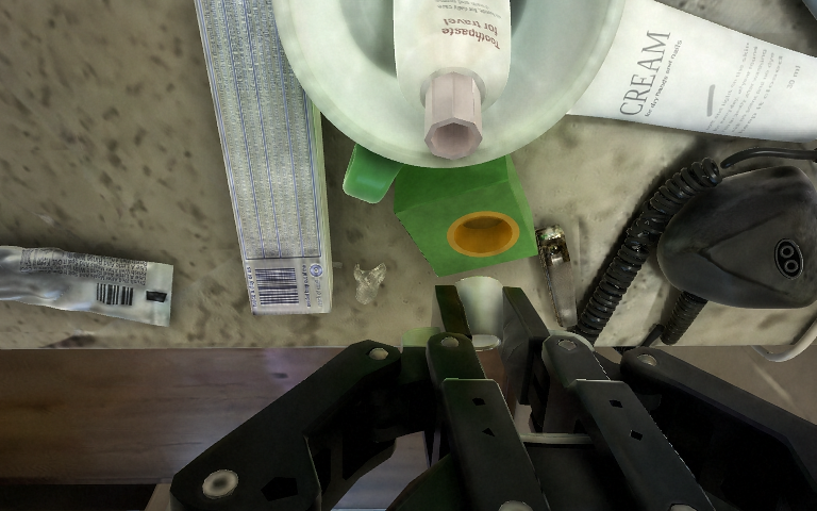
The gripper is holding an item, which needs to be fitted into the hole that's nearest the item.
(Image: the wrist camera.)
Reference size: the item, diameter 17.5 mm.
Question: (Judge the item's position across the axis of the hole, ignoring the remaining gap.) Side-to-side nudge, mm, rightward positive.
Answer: 3.4 mm
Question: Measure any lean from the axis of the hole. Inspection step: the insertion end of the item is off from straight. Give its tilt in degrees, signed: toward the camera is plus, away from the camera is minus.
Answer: 4°
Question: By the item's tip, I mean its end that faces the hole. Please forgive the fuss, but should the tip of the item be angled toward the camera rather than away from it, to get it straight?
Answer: No
